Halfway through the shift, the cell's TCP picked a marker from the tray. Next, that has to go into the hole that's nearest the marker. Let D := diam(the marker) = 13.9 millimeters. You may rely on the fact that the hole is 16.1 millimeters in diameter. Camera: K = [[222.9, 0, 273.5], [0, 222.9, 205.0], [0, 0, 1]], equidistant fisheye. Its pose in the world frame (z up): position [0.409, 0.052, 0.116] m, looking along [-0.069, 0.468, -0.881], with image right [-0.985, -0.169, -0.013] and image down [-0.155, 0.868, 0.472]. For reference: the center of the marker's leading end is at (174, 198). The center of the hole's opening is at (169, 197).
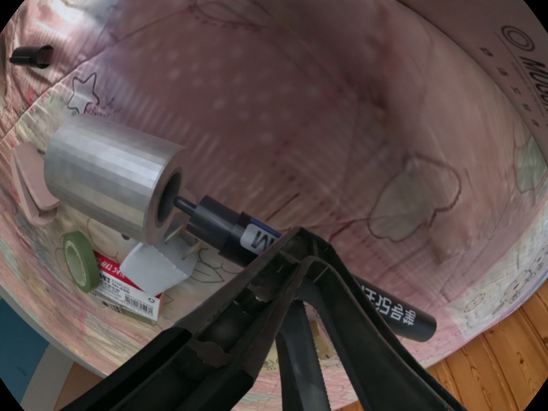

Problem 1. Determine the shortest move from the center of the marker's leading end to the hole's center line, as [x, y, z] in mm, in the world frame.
[0.6, 2.5, -3.6]
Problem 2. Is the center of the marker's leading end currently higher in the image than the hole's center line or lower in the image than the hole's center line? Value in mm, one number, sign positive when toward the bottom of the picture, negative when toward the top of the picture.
-0.1
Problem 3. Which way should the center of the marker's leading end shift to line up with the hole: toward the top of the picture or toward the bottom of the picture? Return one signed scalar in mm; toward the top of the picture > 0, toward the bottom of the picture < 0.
-0.1
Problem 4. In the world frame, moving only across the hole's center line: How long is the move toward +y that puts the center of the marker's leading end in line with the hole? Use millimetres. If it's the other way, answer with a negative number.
2.5
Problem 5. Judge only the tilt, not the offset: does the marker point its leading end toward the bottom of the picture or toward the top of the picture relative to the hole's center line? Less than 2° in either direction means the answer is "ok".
Up
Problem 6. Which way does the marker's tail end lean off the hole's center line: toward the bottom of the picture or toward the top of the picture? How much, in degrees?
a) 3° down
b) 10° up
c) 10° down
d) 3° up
c
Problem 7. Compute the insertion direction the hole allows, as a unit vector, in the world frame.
[0.97, -0.23, 0.00]
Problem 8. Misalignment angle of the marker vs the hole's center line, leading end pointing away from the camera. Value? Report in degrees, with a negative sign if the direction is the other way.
1
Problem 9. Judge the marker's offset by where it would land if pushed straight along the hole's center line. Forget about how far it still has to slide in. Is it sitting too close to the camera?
Yes
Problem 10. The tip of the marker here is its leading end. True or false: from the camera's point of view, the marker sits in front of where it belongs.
True
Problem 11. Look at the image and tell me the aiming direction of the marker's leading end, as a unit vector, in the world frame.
[0.93, -0.36, -0.11]
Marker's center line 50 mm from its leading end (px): (324, 283)
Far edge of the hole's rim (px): (175, 199)
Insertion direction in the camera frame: [-0.92, -0.35, -0.17]
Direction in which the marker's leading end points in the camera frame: [-0.85, -0.51, -0.13]
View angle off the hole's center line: 74°
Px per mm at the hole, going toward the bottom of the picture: 3.4
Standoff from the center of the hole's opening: 2.6 mm
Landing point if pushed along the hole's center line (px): (165, 195)
